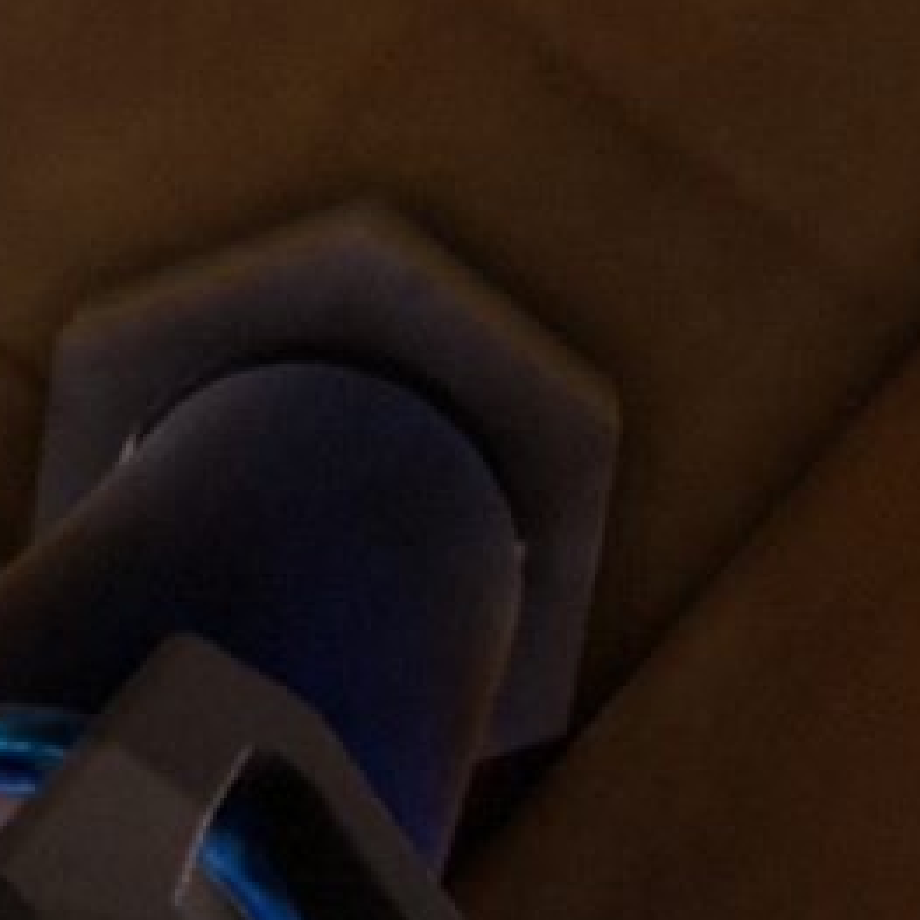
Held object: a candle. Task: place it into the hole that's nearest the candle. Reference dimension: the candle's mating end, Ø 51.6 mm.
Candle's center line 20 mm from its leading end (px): (281, 620)
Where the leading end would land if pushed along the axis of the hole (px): (322, 537)
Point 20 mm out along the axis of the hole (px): (295, 603)

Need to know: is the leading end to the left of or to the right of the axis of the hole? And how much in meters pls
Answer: 0.0010 m right
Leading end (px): (316, 560)

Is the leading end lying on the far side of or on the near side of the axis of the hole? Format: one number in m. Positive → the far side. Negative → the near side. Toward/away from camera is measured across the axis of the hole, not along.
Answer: -0.0007
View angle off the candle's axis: 23°
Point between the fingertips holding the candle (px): (49, 891)
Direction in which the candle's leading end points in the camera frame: [0.16, -0.17, 0.97]
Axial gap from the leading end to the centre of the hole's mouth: 0.0076 m
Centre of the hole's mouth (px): (313, 539)

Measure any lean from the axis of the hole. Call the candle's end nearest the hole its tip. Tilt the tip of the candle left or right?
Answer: Left

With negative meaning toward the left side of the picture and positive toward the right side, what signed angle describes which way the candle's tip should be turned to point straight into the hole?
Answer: -6°
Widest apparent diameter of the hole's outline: 419 px
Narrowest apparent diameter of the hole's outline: 389 px
